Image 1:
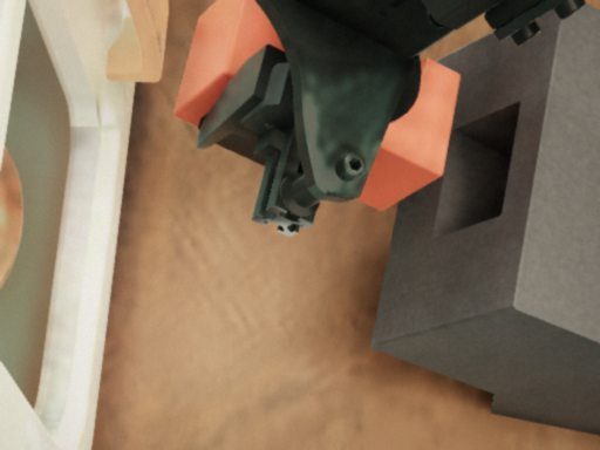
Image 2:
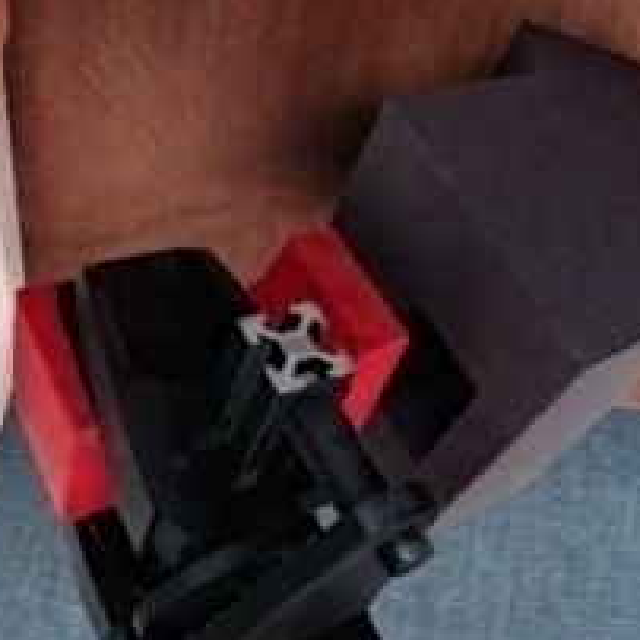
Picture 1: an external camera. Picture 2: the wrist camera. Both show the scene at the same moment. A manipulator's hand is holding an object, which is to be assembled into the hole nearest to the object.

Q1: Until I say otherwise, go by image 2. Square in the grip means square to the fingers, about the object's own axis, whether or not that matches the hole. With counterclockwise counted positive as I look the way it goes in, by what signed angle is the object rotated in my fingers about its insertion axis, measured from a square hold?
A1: 2°
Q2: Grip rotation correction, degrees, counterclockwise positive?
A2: -2°
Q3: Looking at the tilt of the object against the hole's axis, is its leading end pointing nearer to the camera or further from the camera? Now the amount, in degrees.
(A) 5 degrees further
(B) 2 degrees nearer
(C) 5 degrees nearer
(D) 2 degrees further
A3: D
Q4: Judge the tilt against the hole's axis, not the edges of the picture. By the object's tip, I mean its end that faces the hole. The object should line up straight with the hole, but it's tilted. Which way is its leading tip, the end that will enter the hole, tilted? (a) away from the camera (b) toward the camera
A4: a
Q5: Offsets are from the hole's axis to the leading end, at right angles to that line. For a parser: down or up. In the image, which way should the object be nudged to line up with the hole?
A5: down
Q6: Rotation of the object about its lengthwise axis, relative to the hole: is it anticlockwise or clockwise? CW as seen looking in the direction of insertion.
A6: anticlockwise
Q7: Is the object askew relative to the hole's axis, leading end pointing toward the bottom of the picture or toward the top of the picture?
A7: down
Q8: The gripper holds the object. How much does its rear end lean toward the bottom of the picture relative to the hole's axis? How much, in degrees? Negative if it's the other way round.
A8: -3
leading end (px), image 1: (421, 144)
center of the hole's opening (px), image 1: (475, 171)
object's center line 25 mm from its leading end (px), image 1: (336, 103)
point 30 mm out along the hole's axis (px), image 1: (373, 126)
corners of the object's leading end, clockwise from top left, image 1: (401, 114), (462, 73), (444, 176), (382, 212)
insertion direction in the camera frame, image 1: [0.84, 0.34, 0.42]
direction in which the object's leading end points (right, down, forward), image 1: [0.85, 0.38, 0.37]
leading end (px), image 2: (347, 331)
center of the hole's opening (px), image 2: (407, 371)
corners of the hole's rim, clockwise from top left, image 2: (396, 270), (479, 393), (416, 465), (347, 353)
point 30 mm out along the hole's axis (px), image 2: (275, 422)
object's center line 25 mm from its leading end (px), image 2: (229, 362)
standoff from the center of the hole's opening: 11 mm
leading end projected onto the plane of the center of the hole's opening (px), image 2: (391, 315)
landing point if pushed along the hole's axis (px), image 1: (456, 159)
